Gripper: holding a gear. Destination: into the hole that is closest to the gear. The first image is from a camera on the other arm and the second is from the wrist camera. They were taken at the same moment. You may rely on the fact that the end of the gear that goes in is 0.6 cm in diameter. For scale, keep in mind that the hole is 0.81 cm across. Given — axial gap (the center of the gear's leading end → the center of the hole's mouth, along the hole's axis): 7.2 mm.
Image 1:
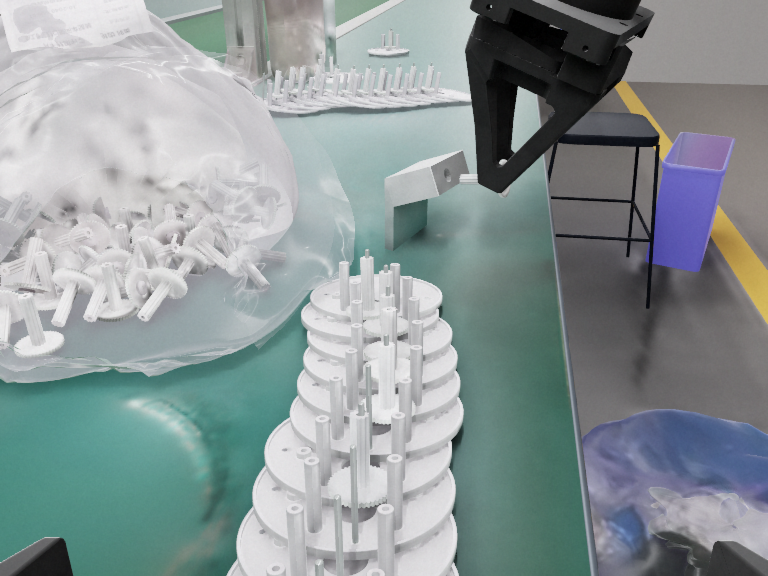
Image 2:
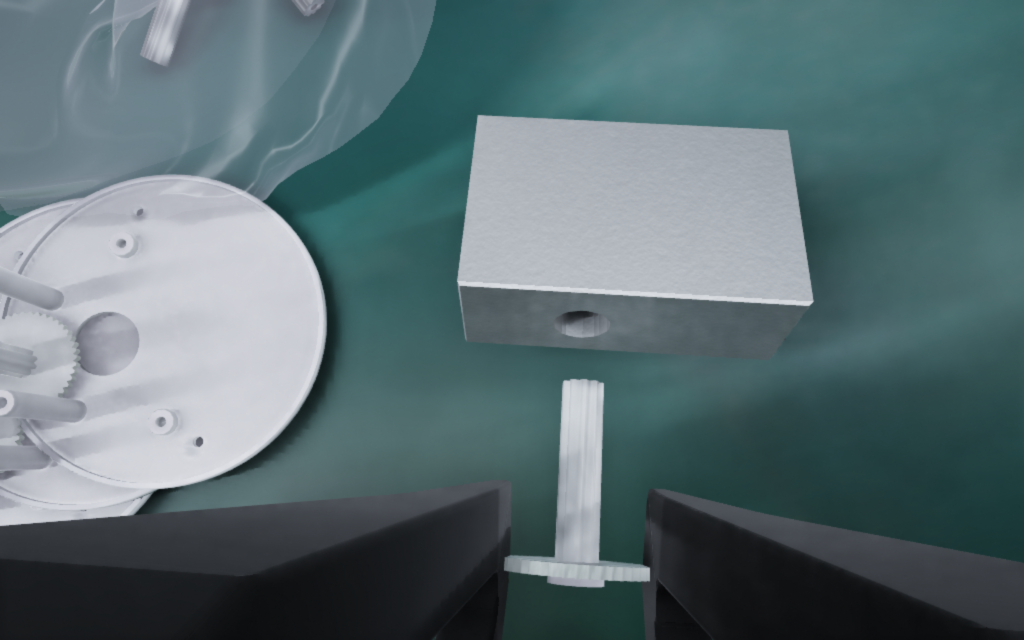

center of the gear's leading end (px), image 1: [461, 179]
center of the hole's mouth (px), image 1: [447, 175]
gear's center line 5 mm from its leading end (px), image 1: [469, 179]
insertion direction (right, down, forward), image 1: [-0.82, 0.13, 0.55]
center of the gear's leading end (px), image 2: [583, 383]
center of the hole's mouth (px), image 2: [581, 324]
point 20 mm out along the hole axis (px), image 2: [578, 459]
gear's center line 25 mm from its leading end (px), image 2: [576, 565]
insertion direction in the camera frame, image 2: [0.07, -0.88, 0.47]
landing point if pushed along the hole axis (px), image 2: [584, 338]
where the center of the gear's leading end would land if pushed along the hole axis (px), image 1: [450, 182]

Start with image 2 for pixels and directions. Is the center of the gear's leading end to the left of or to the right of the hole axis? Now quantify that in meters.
0.000 m

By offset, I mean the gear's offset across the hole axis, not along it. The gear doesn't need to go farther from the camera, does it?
No, it doesn't.

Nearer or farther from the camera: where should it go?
nearer

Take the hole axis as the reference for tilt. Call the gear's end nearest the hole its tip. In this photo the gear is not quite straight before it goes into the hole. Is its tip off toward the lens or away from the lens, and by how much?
Toward the lens, 12°

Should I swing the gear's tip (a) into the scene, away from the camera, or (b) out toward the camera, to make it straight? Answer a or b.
a

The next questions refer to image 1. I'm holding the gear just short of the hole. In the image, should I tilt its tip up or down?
Down

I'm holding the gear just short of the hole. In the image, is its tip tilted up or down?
Up

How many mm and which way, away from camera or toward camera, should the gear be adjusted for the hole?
1 mm toward the camera.

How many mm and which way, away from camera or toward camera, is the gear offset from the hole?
1 mm away from the camera.
